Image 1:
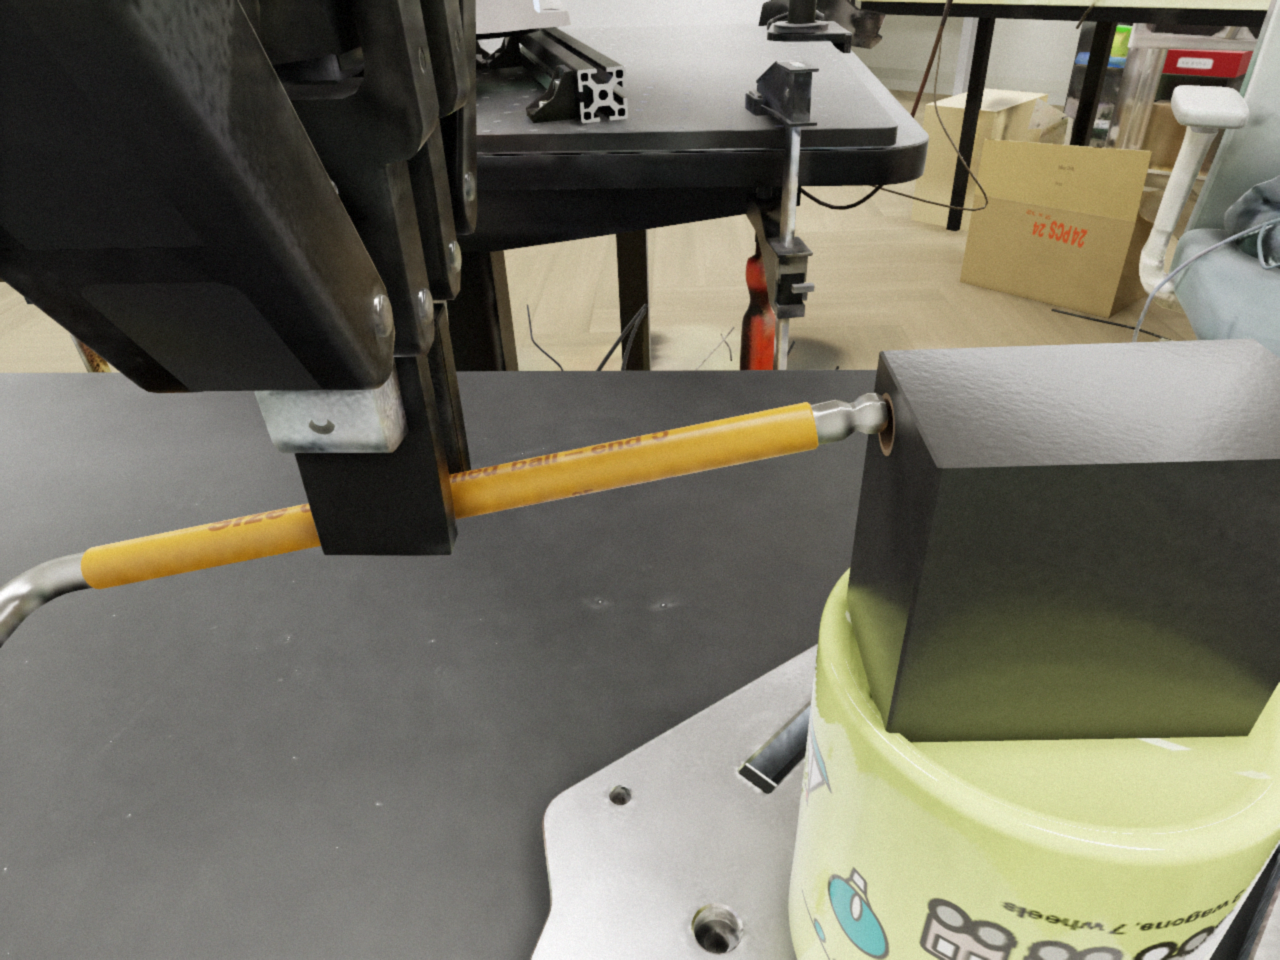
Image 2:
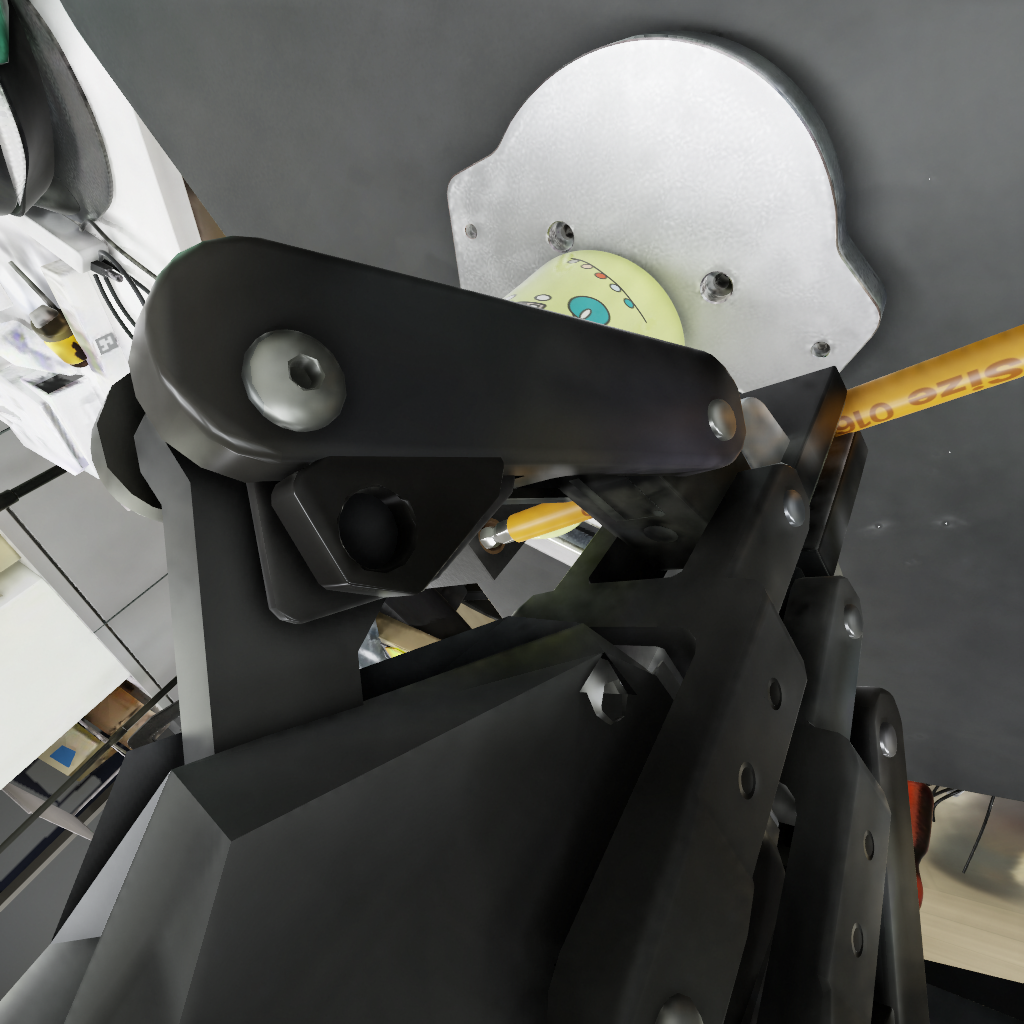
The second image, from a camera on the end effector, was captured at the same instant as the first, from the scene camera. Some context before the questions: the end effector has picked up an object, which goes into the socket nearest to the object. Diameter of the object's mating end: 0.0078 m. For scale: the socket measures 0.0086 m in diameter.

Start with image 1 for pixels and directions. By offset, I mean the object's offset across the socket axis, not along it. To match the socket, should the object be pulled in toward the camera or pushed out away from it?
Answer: Pushed out
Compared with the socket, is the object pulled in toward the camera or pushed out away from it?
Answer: Pulled in
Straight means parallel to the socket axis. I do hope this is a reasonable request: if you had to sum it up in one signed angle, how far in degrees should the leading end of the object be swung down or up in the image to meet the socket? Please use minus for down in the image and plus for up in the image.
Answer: -10°
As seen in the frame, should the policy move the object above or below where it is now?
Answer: Below
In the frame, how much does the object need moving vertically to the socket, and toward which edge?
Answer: 2 mm, toward the bottom edge
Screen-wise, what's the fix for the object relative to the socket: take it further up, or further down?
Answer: Take it further down on the screen.
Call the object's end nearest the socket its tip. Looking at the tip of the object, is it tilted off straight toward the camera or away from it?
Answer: Toward
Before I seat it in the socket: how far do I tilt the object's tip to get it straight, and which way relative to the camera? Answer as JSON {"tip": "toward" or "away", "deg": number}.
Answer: {"tip": "away", "deg": 5}
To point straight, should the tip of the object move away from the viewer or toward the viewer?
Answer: away
